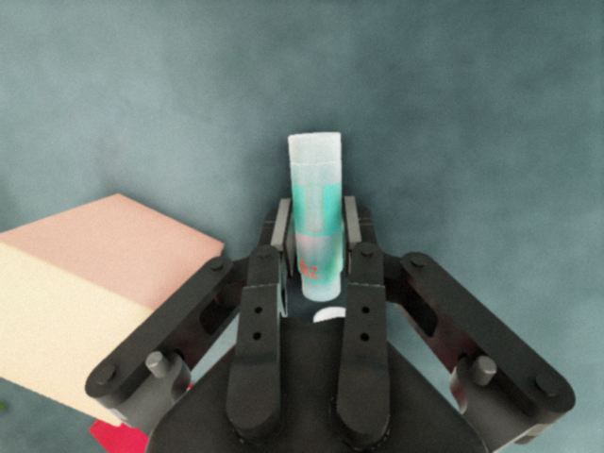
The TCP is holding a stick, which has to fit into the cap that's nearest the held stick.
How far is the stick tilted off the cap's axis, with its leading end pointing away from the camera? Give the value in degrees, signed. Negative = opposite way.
1

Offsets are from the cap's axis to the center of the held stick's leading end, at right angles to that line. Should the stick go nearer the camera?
Yes

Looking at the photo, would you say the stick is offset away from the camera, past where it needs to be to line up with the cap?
Yes
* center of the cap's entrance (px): (334, 318)
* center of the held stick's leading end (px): (321, 290)
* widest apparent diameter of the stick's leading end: 37 px
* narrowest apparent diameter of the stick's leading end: 21 px
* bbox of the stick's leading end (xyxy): [302, 281, 340, 301]
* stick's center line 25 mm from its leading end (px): (319, 250)
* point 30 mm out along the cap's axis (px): (332, 272)
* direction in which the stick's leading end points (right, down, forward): [0.06, 0.94, 0.35]
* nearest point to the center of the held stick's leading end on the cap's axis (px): (333, 292)
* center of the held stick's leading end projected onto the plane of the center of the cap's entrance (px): (323, 316)
